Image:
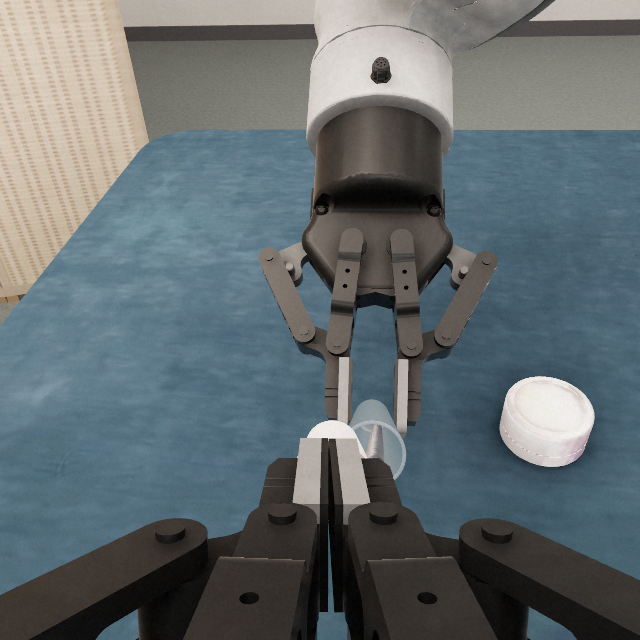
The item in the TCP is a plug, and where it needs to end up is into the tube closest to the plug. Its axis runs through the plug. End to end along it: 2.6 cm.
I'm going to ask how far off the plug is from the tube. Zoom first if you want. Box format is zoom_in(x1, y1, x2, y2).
zoom_in(200, 320, 420, 540)
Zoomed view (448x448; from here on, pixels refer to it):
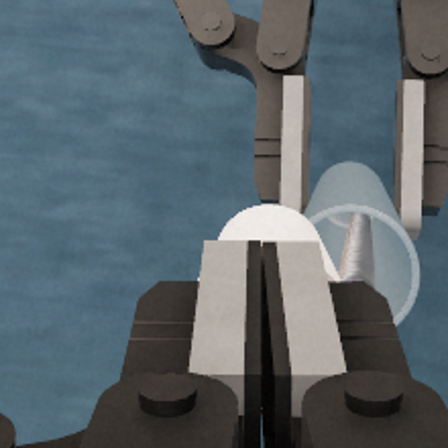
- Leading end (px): [269, 254]
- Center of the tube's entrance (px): [351, 273]
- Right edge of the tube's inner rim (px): [412, 273]
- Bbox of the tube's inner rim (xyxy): [292, 212, 411, 334]
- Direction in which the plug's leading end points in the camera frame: [0.02, -0.16, 0.99]
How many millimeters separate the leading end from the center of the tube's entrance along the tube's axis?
Unclear when looking along the axis: about 11 to 33 mm. A side view would settle it.
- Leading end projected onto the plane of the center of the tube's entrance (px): [276, 241]
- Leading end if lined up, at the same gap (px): [353, 289]
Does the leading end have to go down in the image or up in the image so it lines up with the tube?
Down
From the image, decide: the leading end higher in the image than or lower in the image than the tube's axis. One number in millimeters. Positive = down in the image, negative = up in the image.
-5
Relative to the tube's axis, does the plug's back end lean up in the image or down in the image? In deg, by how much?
Unclear from this view: somewhere between 15° up and 24° down. A closer look or another angle would help.
